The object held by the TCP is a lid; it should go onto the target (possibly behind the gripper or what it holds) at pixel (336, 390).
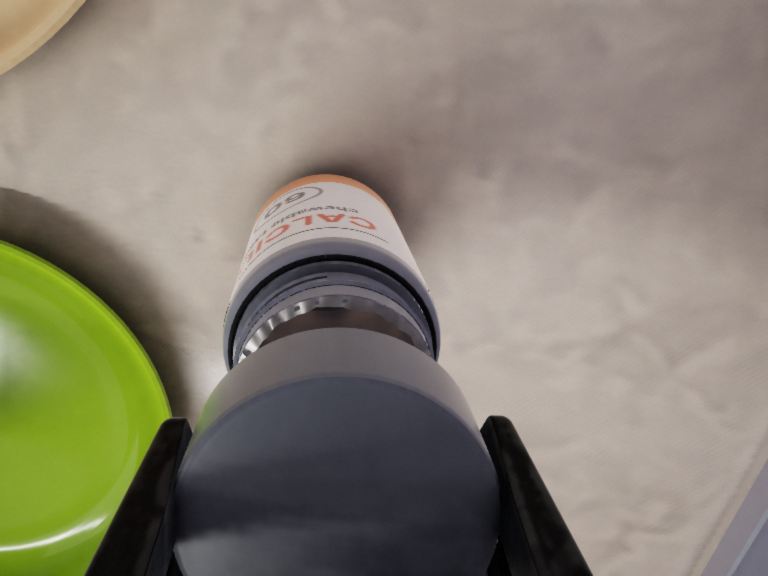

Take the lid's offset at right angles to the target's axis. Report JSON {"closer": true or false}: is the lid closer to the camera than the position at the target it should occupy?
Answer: {"closer": false}

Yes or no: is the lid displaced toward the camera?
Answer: No

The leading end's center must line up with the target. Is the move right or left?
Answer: Right

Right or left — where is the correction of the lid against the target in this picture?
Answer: Right
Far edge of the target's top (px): [342, 476]
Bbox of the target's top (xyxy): [233, 296, 437, 476]
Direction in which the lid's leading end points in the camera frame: [-0.07, -0.29, 0.95]
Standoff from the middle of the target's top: 21.3 mm
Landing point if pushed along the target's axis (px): [334, 399]
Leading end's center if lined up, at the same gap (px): [341, 451]
